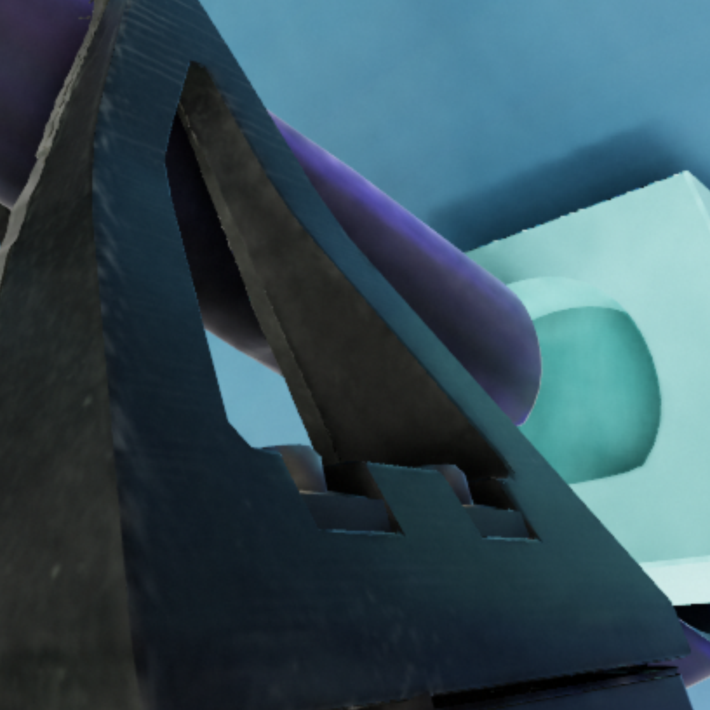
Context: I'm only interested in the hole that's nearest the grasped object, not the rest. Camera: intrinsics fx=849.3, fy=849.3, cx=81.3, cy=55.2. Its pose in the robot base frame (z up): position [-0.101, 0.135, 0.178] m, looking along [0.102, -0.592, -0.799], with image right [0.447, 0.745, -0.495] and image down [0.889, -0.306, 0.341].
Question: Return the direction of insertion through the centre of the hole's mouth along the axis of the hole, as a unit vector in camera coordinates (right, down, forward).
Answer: [0.76, 0.48, 0.43]
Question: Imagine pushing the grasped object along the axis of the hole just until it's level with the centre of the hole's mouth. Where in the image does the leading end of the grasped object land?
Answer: (468, 372)
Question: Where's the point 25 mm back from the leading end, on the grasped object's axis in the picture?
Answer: (367, 306)
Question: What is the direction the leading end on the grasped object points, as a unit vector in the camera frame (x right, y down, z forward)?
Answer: [0.76, 0.53, 0.38]
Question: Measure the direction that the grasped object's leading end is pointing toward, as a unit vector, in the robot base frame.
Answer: [0.85, 0.17, -0.50]
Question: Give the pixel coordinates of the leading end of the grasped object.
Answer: (454, 364)
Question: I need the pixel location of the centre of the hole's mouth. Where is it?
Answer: (538, 384)
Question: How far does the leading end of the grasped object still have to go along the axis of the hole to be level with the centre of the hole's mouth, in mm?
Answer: 4.7 mm
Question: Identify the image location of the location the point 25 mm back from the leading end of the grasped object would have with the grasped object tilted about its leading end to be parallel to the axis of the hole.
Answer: (368, 316)
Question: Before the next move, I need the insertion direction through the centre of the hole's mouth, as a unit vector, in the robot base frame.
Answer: [0.81, 0.17, -0.56]
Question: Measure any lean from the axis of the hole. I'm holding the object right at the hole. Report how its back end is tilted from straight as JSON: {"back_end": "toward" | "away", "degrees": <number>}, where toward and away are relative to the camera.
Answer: {"back_end": "away", "degrees": 2.6}
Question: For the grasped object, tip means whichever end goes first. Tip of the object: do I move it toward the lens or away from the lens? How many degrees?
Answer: Away from the lens, 2.6°
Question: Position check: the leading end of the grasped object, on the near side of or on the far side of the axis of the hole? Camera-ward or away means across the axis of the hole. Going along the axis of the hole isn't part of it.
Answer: Far side
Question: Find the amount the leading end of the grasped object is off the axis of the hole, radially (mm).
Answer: 12.7 mm
